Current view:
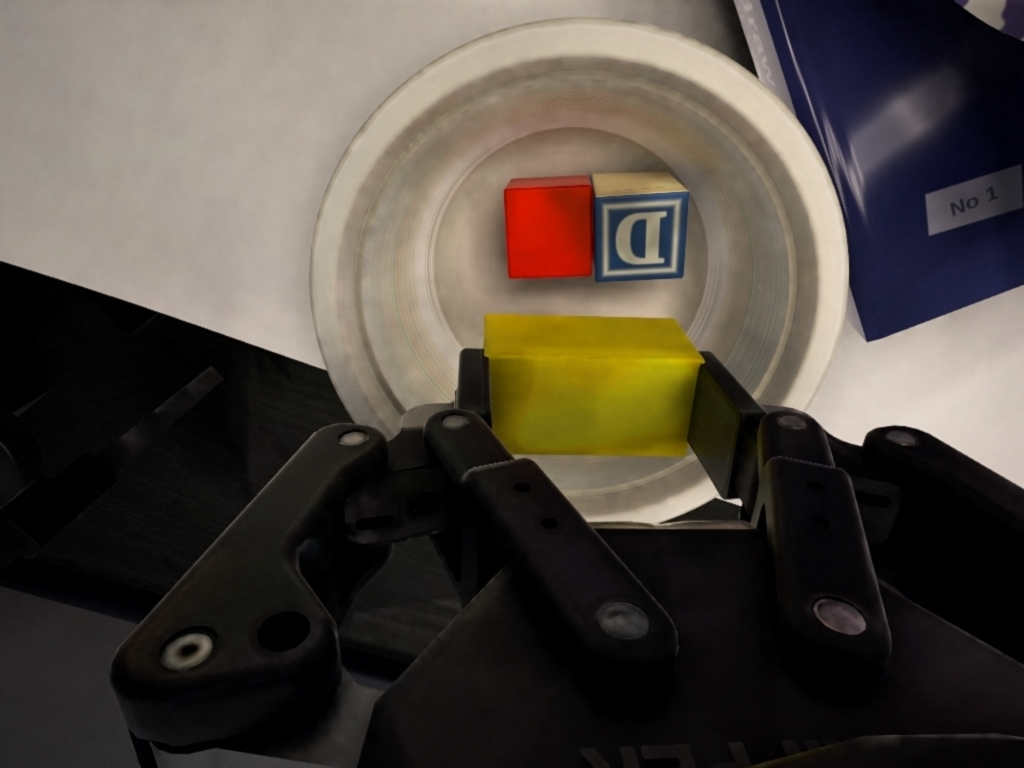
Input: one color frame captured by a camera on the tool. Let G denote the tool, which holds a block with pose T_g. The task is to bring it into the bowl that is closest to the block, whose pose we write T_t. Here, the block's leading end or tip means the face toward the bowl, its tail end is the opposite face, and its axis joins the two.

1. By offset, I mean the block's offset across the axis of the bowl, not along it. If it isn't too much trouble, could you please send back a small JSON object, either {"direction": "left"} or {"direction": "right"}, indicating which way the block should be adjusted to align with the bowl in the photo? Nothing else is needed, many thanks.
{"direction": "left"}
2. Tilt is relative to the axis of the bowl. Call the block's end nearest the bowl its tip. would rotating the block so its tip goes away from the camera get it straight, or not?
yes
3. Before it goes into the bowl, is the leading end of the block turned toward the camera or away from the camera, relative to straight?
toward
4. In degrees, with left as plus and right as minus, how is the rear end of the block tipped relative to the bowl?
-6°
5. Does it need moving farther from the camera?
No.
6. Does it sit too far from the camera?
Yes.
